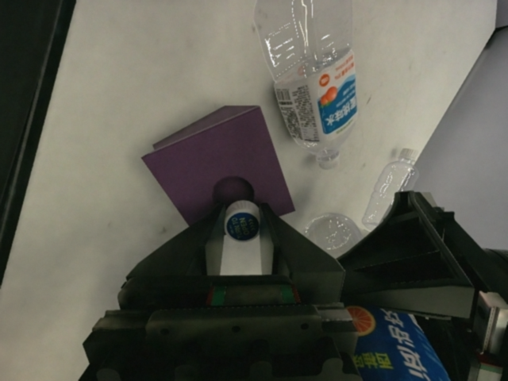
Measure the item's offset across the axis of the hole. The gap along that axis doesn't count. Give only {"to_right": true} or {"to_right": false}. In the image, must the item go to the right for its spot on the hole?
{"to_right": false}

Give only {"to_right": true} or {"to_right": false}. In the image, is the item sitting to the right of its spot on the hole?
{"to_right": true}

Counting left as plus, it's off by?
-9.2 mm

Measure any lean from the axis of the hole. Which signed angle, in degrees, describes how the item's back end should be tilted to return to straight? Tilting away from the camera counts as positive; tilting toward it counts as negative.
+6°

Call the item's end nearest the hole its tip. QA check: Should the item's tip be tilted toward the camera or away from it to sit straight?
The tip should be tilted 6° toward the camera.

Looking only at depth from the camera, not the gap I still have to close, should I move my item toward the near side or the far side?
Toward the near side.

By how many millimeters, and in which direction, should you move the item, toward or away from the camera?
17.3 mm toward the camera
